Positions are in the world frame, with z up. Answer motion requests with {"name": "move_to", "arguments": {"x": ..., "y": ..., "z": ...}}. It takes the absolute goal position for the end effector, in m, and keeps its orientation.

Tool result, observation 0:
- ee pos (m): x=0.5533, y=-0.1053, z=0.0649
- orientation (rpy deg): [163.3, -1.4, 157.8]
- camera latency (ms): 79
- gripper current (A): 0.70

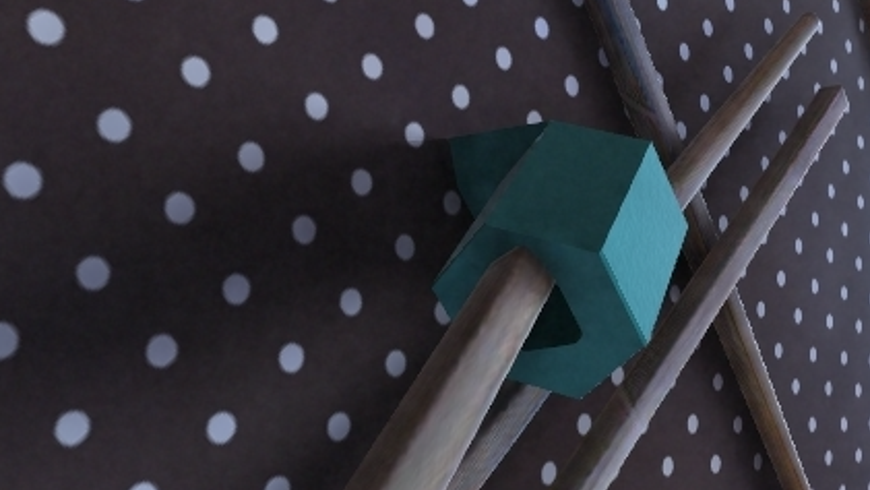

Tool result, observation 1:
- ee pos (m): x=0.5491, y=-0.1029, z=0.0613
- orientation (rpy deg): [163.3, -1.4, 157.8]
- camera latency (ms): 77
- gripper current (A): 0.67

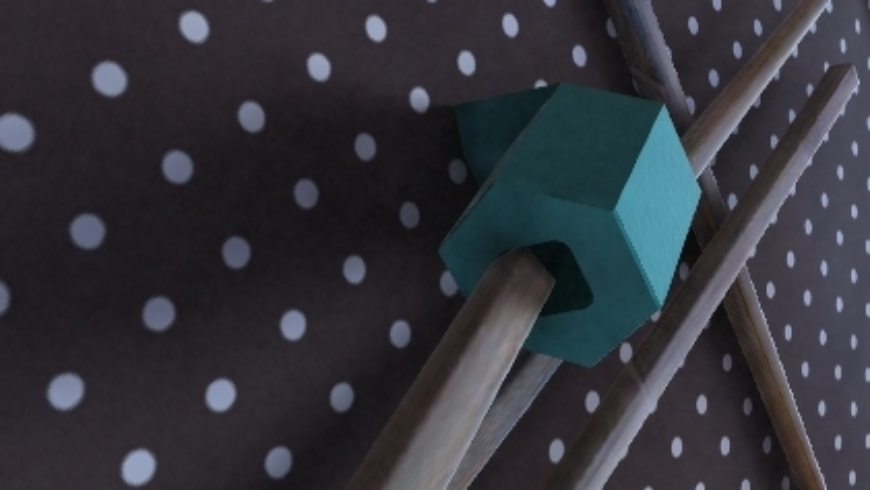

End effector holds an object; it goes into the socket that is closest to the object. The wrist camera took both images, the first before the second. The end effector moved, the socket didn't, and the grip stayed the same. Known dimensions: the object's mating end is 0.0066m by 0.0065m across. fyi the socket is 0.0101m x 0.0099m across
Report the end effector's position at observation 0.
x=0.5533, y=-0.1053, z=0.0649

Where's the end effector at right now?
x=0.5491, y=-0.1029, z=0.0613
